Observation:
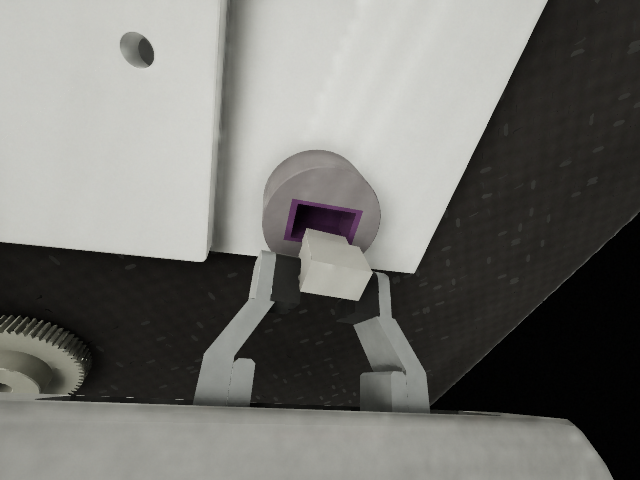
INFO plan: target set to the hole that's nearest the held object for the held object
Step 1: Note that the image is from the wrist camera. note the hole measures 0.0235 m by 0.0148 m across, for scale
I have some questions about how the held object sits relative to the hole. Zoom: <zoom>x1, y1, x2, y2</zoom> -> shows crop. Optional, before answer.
<zoom>260, 160, 380, 280</zoom>
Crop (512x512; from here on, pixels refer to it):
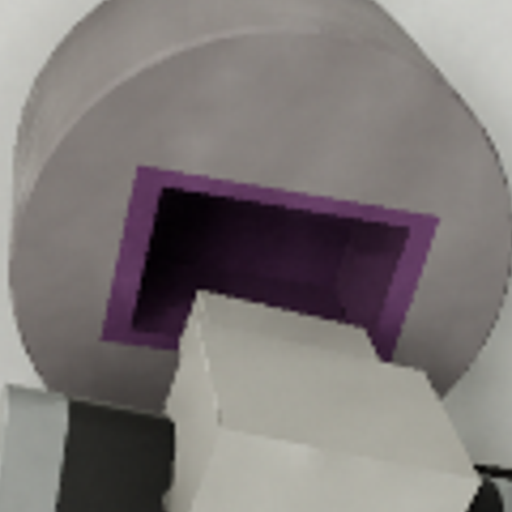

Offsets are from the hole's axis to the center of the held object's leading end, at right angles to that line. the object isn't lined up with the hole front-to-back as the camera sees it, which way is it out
back, away from the camera

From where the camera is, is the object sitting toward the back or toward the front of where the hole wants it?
back

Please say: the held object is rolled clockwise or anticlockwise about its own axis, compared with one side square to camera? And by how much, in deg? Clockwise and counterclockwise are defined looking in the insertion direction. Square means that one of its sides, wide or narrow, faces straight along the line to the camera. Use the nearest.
35° clockwise

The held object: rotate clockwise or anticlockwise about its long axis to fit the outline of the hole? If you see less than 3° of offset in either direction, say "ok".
Anticlockwise

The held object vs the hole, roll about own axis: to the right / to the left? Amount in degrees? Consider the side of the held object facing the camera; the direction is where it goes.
5° right

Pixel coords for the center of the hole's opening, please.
(269, 279)

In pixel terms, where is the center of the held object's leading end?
(269, 346)

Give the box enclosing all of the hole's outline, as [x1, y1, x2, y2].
[129, 186, 410, 362]

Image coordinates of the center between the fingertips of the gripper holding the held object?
(263, 445)

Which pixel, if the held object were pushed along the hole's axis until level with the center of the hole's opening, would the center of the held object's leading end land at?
(264, 330)
